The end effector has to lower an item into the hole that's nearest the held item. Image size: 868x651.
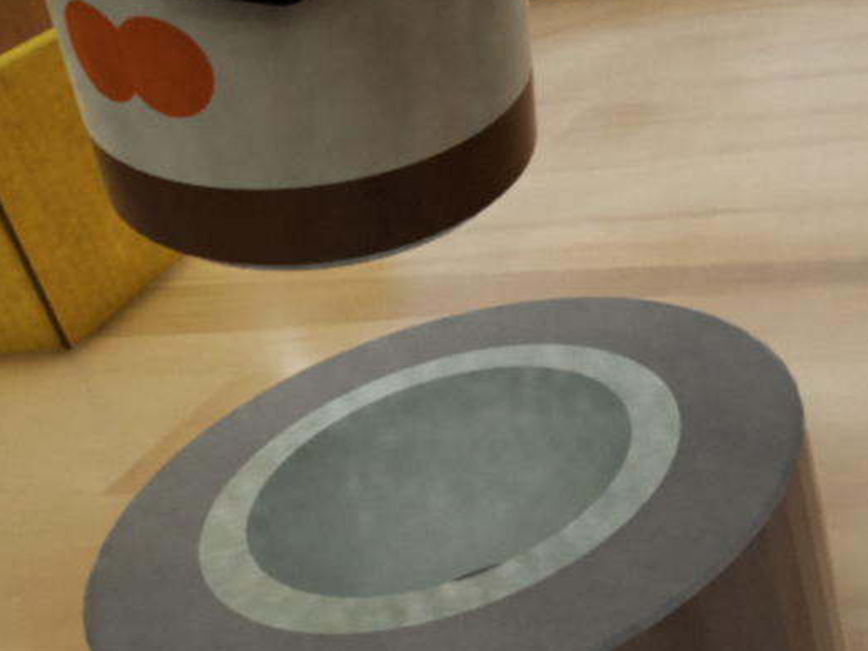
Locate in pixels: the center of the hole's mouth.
[437, 469]

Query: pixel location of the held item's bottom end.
[326, 159]

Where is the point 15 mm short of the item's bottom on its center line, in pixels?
[300, 23]

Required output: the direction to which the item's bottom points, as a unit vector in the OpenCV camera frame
[0.04, 0.75, 0.66]

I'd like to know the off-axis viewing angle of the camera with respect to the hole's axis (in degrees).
60.6°

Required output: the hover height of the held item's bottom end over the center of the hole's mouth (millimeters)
39.3 mm

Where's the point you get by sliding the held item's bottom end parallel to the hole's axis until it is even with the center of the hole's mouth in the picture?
[437, 470]

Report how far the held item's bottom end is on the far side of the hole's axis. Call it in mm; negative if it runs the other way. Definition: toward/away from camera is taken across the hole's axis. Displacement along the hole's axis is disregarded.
-0.3

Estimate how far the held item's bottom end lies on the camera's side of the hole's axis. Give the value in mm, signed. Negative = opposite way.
0.3

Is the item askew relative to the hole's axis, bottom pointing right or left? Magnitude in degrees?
Left, 8.3°

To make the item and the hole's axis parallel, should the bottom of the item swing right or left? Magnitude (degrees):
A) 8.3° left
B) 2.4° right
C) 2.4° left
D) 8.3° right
D

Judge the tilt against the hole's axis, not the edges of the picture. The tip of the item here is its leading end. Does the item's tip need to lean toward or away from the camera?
It needs to lean toward the camera.

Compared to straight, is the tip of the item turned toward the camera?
No
